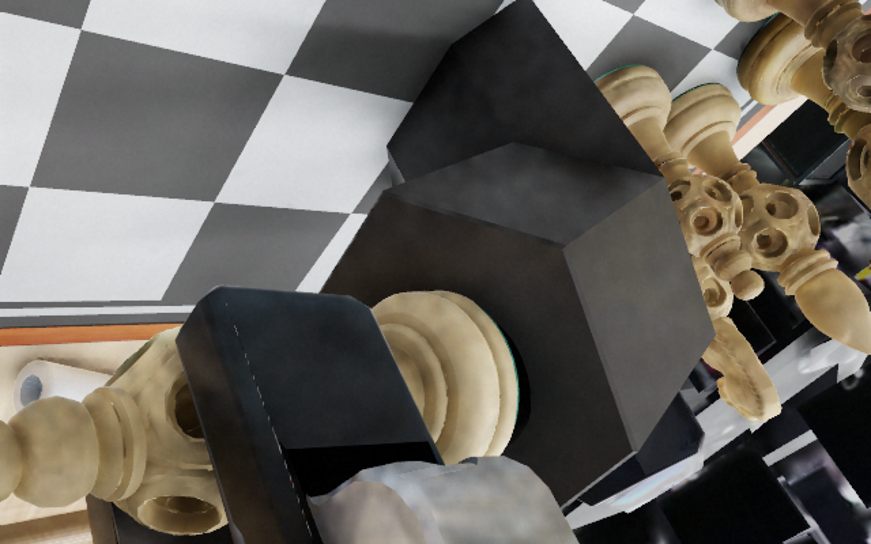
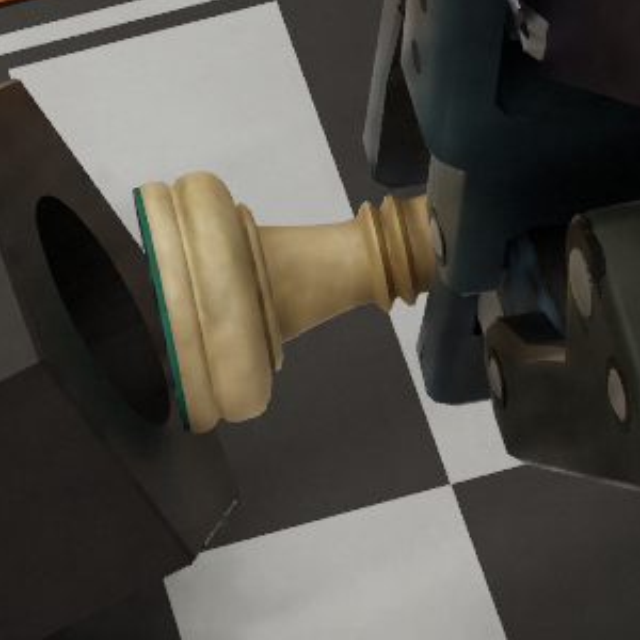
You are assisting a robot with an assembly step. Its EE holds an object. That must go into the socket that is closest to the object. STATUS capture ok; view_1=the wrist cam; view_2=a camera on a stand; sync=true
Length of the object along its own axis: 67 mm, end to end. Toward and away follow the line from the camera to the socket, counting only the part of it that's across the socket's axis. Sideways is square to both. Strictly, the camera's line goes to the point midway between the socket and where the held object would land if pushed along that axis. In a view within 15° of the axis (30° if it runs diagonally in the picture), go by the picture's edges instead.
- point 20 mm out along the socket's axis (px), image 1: (374, 433)
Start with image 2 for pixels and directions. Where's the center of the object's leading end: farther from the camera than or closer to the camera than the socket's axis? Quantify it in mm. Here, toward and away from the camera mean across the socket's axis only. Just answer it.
closer, 2.8 mm
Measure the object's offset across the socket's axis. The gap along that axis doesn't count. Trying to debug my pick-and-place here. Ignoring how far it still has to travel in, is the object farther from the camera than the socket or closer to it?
Closer
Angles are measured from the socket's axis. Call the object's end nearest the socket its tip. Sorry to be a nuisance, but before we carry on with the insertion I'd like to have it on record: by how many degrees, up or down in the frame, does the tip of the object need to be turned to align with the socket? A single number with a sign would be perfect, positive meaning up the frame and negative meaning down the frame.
-14°
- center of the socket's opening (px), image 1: (450, 374)
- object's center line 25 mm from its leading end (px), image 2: (380, 260)
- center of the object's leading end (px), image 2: (156, 312)
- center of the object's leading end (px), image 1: (448, 381)
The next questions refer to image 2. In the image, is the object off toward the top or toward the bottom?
Bottom
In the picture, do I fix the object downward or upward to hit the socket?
Fix it upward in the picture.
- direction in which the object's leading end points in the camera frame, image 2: [-0.97, 0.23, 0.00]
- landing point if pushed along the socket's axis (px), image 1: (467, 366)
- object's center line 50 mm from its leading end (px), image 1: (127, 434)
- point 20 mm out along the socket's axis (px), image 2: (262, 226)
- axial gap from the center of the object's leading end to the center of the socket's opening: 5.7 mm
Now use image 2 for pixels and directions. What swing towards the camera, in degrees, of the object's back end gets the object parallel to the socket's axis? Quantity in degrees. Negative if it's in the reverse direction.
+13
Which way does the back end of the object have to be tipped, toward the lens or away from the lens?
Toward the lens
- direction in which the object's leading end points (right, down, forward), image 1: [0.67, 0.00, 0.74]
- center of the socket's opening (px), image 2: (103, 308)
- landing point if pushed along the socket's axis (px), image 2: (110, 335)
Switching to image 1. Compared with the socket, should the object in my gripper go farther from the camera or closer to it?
It should go farther from the camera.
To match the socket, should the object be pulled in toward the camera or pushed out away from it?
Pushed out
